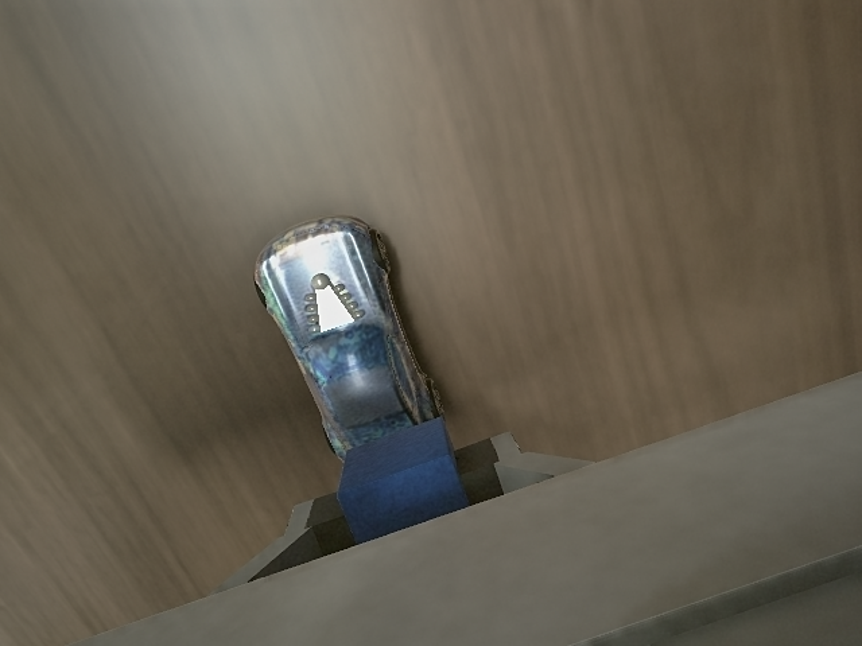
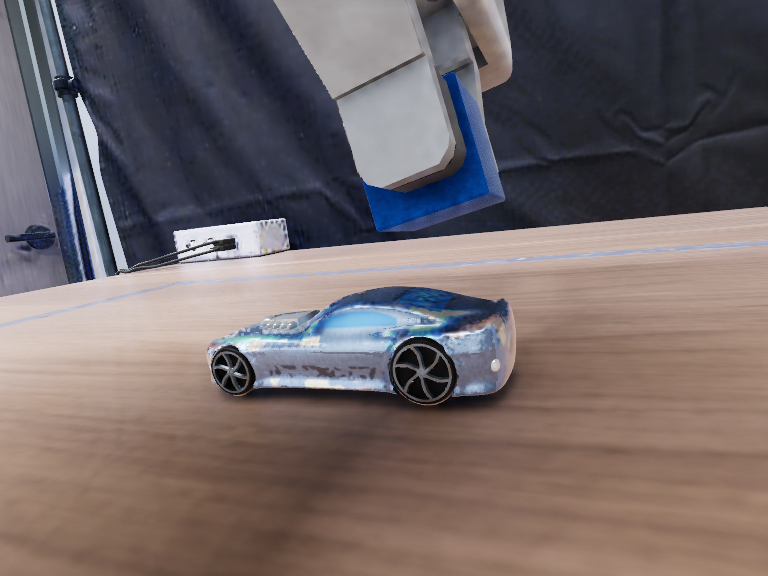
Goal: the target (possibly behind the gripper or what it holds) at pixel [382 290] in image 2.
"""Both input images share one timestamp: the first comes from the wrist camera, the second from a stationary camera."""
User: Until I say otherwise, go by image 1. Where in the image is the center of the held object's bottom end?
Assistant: (411, 477)
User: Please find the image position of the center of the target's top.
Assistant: (365, 405)
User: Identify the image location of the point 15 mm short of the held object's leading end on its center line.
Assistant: (412, 505)
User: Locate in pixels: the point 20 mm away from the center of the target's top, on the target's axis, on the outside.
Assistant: (361, 449)
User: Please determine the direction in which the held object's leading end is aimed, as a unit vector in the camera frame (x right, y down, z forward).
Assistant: [-0.05, -0.18, 0.98]
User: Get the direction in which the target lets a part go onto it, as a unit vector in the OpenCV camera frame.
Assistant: [-0.05, -0.40, 0.92]
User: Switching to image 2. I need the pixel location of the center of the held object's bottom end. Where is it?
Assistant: (445, 215)
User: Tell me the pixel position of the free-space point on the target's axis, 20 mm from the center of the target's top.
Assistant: (371, 203)
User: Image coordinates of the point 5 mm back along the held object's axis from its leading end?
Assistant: (439, 194)
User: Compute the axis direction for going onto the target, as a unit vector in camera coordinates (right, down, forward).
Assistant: [0.12, 0.98, 0.16]
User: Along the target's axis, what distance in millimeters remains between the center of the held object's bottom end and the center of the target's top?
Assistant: 15 mm
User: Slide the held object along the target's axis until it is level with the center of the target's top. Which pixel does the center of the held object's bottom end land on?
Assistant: (451, 281)
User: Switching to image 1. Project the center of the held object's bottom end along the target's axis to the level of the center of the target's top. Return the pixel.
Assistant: (409, 442)
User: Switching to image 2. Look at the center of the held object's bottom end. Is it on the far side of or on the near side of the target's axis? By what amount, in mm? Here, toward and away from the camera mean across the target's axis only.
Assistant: far side, 2 mm
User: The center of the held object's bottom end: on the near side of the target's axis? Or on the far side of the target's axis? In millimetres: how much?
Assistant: far side, 2 mm
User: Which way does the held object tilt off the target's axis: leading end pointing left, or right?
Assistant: right
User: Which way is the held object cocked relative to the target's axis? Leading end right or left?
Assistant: right
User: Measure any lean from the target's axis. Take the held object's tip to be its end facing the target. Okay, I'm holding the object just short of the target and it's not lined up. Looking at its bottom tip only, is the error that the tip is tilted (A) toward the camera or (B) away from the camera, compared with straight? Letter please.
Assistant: A
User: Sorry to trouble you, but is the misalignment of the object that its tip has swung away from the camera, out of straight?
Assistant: No
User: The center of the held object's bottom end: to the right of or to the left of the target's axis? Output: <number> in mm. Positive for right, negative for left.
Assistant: 16
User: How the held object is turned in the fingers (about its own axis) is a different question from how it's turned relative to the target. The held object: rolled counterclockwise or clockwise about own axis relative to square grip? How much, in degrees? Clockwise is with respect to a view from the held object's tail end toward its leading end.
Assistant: counterclockwise, 1°
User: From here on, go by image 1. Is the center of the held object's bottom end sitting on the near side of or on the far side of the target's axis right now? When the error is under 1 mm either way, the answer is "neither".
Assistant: far side
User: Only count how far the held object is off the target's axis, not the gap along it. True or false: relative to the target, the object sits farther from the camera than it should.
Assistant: True
